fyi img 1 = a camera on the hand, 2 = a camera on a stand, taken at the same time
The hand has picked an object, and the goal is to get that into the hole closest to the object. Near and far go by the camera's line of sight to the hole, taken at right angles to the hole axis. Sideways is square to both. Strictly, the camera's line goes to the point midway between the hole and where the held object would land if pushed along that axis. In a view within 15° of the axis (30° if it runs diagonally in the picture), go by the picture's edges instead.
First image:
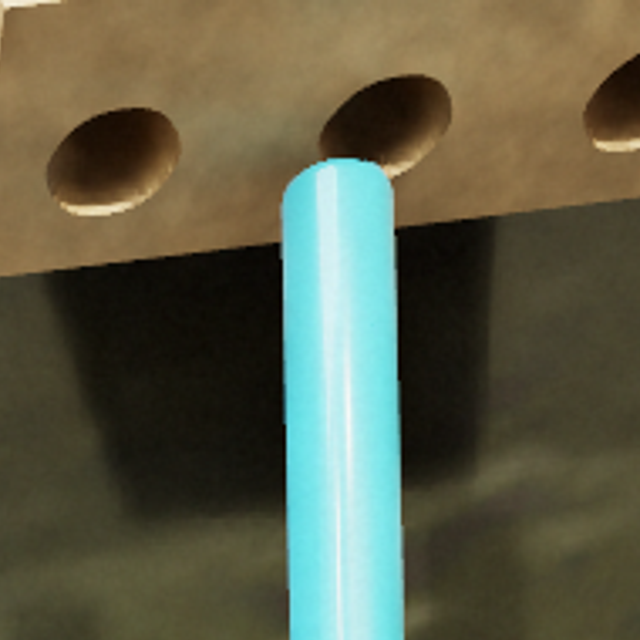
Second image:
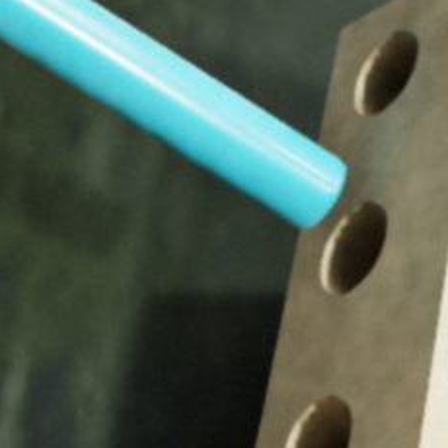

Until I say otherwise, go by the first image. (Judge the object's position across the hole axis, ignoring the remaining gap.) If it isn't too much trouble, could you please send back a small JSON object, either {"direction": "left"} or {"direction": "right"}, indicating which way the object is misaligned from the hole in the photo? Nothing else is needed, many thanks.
{"direction": "left"}
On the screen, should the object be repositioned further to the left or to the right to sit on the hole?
It should be repositioned further to the right.
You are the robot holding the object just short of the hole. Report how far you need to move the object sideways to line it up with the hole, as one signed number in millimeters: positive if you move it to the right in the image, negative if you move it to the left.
+4 mm
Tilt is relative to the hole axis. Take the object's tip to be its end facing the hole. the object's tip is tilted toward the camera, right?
yes
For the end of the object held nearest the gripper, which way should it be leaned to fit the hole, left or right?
right
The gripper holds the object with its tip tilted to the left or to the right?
The tip is tilted to the right.
